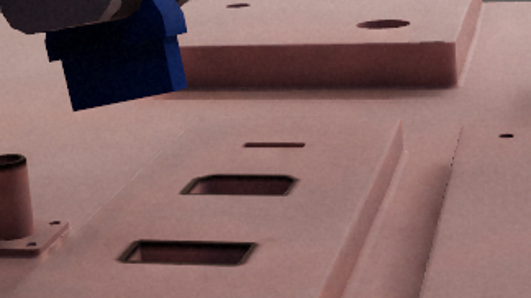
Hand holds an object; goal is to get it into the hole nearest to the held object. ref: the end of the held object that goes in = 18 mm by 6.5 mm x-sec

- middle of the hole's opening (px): [187, 252]
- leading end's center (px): [130, 99]
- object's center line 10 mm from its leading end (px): [117, 39]
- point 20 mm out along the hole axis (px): [178, 138]
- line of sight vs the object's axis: 88°
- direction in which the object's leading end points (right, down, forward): [0.21, 0.97, 0.09]
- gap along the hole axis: 27.4 mm
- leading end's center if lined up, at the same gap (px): [174, 94]

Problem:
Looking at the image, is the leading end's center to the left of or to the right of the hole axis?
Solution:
left

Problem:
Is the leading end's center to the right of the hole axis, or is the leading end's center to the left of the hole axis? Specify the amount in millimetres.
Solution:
7.2 mm left

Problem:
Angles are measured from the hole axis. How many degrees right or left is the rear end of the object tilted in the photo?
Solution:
7° left.

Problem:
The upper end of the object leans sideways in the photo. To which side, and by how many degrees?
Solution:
Left, 7°

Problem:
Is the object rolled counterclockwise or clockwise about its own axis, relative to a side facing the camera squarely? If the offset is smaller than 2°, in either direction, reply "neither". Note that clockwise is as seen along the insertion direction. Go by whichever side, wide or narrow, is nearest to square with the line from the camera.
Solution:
clockwise

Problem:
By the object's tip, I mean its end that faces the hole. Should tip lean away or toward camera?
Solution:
away

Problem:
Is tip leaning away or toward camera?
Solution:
toward

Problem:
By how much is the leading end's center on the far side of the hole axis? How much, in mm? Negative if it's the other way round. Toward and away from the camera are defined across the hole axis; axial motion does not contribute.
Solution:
-1.1
